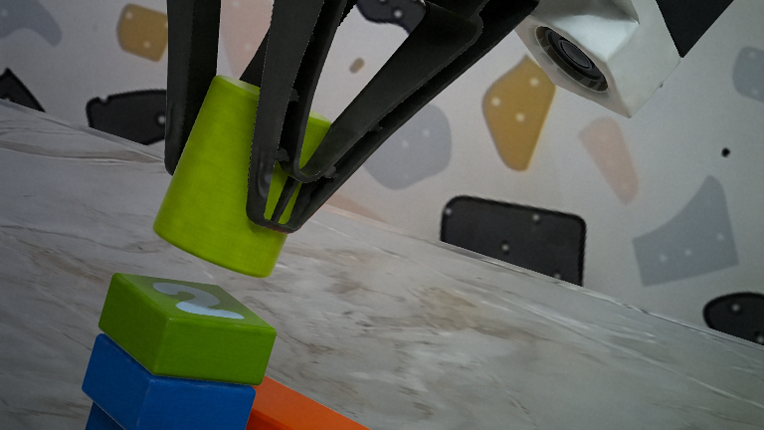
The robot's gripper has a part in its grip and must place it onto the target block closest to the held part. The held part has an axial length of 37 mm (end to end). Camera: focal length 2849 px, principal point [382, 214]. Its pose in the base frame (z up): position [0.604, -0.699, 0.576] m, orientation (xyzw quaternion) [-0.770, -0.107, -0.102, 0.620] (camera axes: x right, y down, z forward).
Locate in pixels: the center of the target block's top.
[195, 299]
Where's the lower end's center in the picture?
[210, 254]
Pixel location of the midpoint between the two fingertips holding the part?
[230, 204]
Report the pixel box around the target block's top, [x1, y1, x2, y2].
[110, 270, 280, 329]
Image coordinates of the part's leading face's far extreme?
[211, 246]
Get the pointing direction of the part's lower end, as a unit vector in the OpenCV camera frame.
[-0.39, 0.92, 0.10]
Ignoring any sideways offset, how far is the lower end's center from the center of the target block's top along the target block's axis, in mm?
10.9 mm
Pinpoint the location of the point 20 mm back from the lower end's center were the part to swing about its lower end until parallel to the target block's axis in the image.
[235, 169]
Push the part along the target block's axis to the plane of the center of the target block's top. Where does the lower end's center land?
[196, 300]
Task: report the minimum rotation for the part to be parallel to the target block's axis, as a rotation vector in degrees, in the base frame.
[6, -6, 0]
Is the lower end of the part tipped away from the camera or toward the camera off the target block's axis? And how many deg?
Toward, 6°
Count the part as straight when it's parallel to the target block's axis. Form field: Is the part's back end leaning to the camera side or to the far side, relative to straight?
The back end leans 6° to the far side.
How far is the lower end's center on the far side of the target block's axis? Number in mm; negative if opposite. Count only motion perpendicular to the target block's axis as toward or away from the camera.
0.0
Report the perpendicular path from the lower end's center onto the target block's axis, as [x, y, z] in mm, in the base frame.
[-0.2, -0.1, 0.0]
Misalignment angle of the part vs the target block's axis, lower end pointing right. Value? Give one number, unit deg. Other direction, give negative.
-6
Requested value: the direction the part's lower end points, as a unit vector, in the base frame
[-0.10, -0.11, -0.99]
